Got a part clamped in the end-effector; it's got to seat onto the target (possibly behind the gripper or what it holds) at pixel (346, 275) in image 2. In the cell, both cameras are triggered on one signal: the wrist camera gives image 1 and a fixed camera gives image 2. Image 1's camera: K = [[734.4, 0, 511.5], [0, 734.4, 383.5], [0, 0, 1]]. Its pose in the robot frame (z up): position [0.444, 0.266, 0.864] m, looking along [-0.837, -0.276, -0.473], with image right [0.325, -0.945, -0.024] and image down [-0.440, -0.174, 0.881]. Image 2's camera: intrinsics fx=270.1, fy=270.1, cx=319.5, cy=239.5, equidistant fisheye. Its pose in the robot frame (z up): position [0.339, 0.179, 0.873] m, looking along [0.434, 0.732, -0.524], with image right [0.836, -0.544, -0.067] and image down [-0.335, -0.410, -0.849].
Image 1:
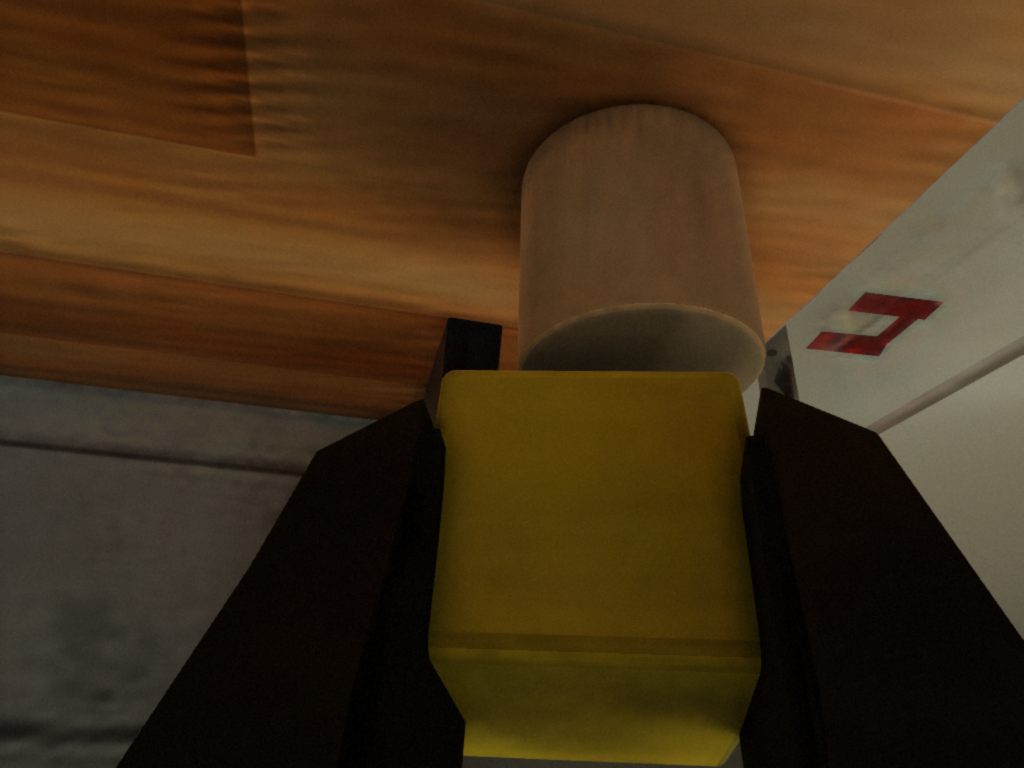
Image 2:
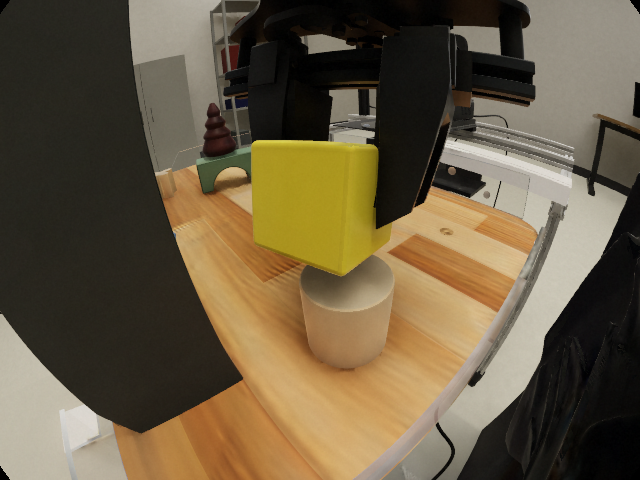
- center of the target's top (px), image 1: (639, 375)
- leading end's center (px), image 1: (584, 452)
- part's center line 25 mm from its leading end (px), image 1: (588, 677)
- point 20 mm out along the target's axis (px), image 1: (650, 542)
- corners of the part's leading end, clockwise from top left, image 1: (441, 363), (740, 365), (696, 521), (469, 517)
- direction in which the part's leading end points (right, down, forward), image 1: [0.05, -0.76, 0.65]
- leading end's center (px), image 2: (325, 244)
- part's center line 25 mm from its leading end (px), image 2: (329, 155)
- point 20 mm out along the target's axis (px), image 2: (345, 214)
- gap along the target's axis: 9.4 mm
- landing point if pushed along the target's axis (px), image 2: (326, 270)
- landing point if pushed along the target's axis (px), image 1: (582, 379)

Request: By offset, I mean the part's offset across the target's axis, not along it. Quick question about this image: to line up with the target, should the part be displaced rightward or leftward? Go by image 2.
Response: It should be displaced rightward.

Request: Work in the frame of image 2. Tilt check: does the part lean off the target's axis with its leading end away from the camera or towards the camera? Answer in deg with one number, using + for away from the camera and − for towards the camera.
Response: -11

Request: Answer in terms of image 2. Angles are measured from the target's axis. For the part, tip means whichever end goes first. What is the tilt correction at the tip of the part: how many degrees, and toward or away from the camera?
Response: 11° away from the camera

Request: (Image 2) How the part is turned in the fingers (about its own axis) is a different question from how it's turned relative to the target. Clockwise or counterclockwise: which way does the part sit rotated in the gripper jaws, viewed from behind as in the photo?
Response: Clockwise

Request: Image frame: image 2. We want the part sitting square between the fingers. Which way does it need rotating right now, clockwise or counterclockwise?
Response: It needs rotating counterclockwise, by 5°.

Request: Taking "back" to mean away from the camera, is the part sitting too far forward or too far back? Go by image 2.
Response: too far back

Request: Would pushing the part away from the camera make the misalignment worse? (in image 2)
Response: Yes

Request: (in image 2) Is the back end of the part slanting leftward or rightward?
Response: It slants rightward.

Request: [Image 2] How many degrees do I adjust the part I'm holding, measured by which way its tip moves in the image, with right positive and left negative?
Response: 6°

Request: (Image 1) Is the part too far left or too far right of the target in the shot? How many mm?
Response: Left, 6.6 mm
